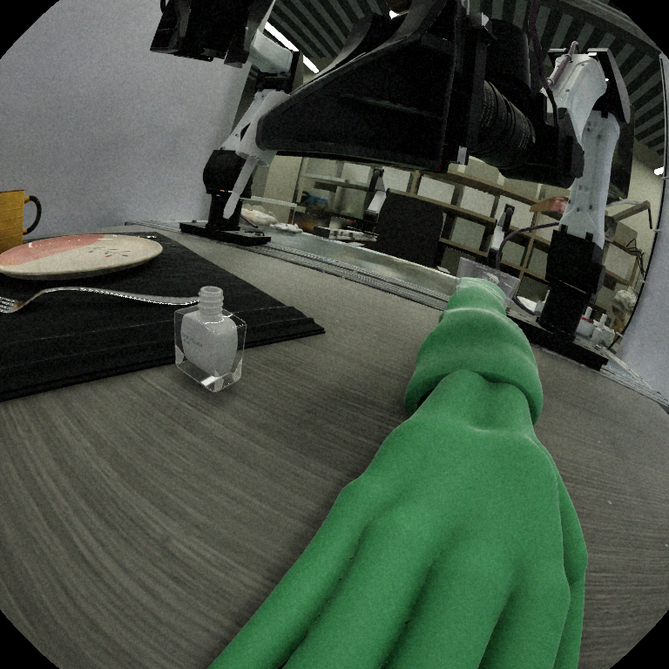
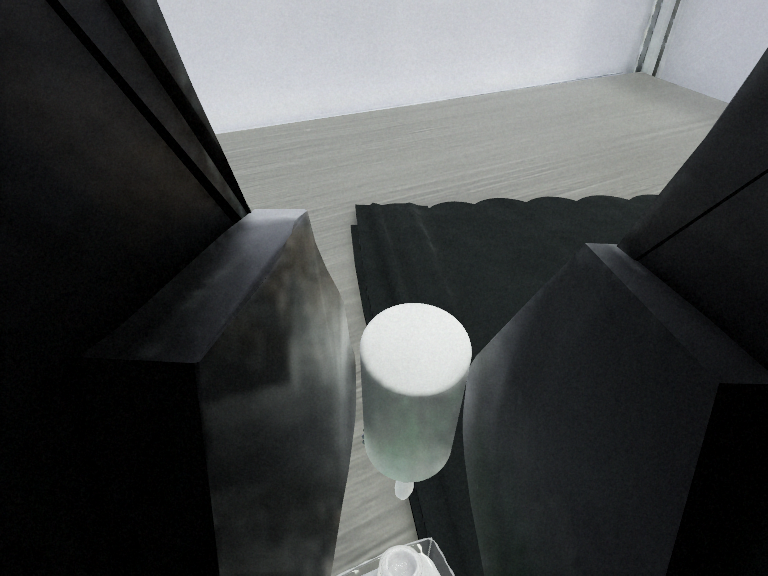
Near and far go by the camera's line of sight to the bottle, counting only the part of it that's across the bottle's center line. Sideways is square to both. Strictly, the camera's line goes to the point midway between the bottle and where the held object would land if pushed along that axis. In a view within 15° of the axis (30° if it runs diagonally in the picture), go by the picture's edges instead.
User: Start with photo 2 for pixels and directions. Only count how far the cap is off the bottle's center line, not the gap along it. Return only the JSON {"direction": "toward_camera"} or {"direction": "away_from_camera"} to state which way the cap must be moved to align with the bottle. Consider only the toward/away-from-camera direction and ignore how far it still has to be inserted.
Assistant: {"direction": "away_from_camera"}

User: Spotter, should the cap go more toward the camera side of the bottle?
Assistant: No

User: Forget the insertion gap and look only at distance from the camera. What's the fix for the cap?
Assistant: Move it away from the camera.

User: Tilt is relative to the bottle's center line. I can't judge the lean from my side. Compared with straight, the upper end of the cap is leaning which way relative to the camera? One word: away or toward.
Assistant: toward

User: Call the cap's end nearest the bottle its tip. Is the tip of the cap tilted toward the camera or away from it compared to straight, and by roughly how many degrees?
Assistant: Away from the camera, 14°

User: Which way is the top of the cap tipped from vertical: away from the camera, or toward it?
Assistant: toward

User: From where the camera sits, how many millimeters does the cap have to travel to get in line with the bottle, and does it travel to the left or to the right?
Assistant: 2 mm, to the right
